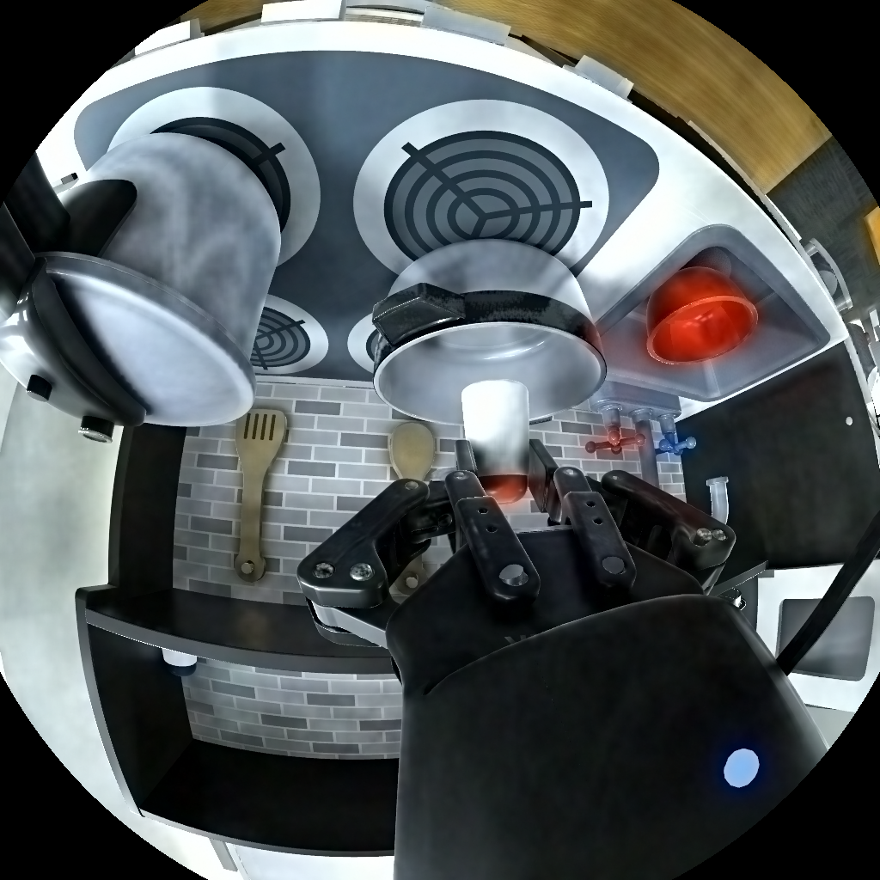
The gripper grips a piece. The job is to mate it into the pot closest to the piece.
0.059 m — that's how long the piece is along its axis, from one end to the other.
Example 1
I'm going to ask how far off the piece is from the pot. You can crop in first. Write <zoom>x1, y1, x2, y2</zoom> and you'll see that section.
<zoom>340, 200, 710, 570</zoom>
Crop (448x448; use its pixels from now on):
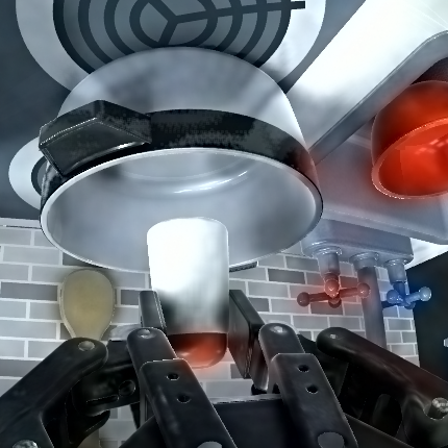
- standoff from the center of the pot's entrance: 2 mm
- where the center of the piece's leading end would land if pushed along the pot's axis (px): (186, 225)
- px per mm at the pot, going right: 2.3
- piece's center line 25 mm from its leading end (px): (190, 287)
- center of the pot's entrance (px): (182, 230)
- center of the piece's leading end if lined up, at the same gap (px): (182, 235)
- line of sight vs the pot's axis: 65.9 degrees
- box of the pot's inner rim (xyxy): [48, 154, 315, 272]
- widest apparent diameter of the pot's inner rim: 268 px
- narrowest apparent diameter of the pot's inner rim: 117 px
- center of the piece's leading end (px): (187, 229)
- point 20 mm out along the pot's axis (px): (185, 273)
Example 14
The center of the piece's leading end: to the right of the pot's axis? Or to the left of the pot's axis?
right
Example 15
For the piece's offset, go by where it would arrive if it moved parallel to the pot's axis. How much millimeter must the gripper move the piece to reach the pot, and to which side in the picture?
2 mm to the left
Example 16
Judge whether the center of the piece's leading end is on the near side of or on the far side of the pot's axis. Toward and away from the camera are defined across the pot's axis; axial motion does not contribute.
near side
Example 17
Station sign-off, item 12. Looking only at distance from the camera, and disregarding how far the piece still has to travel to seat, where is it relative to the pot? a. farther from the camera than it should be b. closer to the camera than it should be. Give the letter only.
b
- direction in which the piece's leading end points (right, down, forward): [-0.02, -0.98, 0.21]
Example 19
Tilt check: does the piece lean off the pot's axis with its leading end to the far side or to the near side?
near side
